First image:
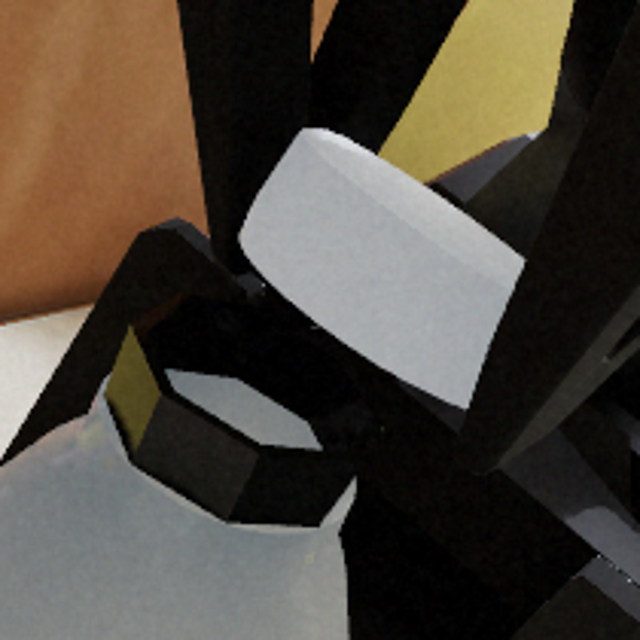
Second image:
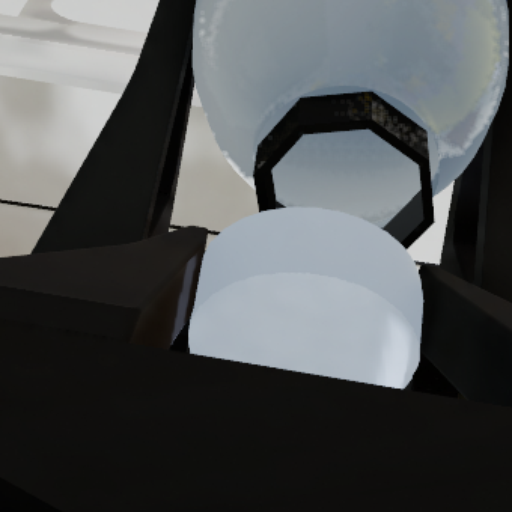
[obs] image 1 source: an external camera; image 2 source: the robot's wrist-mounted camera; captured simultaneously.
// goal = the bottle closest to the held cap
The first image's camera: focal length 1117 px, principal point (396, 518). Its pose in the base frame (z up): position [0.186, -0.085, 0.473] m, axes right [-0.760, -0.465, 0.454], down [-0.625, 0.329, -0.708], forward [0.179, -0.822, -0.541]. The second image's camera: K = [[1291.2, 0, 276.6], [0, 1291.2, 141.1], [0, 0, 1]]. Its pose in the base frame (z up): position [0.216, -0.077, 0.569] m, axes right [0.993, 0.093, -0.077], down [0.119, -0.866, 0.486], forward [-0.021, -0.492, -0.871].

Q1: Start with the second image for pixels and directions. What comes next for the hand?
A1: Swing the held cap's back end 13.8° toward the camera, pivoting on its leading end. Move the held cap 3.7 mm right and 9.8 mm toward the camera. Then push it straight on.
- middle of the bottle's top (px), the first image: (265, 373)
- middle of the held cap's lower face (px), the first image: (374, 319)
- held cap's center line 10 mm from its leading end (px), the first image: (432, 230)
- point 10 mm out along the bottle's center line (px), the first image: (310, 284)
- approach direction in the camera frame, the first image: [-0.45, 0.71, 0.54]
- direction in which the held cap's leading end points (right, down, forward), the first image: [-0.55, 0.77, 0.33]
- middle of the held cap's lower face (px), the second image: (309, 284)
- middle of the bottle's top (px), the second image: (343, 199)
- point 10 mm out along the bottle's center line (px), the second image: (341, 240)
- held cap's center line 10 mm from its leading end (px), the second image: (303, 344)
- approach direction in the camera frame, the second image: [0.08, -0.49, 0.87]
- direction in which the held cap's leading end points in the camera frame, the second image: [0.09, -0.68, 0.73]
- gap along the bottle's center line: 6.2 mm
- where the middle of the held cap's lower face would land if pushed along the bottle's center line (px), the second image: (312, 258)
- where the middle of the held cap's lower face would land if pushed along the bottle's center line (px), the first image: (346, 370)

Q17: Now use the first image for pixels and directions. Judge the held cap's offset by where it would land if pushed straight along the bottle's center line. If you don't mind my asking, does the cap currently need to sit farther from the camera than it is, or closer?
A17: closer

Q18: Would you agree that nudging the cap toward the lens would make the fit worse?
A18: No

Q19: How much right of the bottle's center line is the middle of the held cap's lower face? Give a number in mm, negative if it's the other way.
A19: +6.6

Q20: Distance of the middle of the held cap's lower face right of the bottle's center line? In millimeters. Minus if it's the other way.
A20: +6.6

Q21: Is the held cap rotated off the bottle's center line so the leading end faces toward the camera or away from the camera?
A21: toward
